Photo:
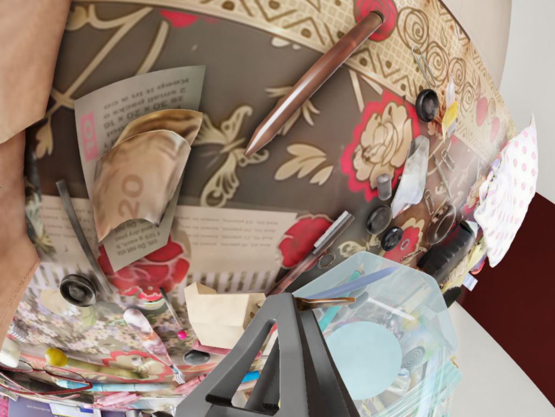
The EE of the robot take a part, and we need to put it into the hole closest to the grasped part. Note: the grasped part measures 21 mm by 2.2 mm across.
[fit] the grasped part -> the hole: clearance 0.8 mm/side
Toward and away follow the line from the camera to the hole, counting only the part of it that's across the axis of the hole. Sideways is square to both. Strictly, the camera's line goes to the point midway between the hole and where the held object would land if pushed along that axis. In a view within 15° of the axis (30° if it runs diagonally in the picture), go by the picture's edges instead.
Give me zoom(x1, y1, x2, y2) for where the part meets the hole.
zoom(210, 210, 370, 370)
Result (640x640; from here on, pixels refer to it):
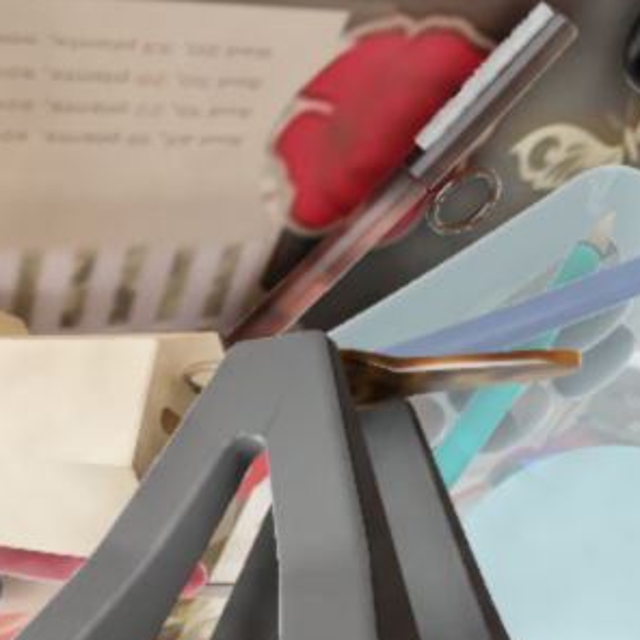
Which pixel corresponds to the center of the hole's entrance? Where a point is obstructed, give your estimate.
(196, 444)
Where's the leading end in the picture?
(187, 385)
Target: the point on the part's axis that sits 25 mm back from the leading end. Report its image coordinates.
(354, 379)
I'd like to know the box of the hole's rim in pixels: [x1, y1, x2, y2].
[160, 408, 229, 476]
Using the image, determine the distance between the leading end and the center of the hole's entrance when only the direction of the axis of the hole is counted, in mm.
0.3
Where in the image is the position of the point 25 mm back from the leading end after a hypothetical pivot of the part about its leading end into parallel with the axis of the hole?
(353, 380)
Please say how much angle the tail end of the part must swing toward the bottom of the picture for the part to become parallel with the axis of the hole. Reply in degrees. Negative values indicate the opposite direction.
0.2
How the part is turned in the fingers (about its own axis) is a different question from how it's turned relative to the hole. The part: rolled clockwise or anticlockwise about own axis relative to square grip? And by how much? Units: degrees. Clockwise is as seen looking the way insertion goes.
1.2° anticlockwise
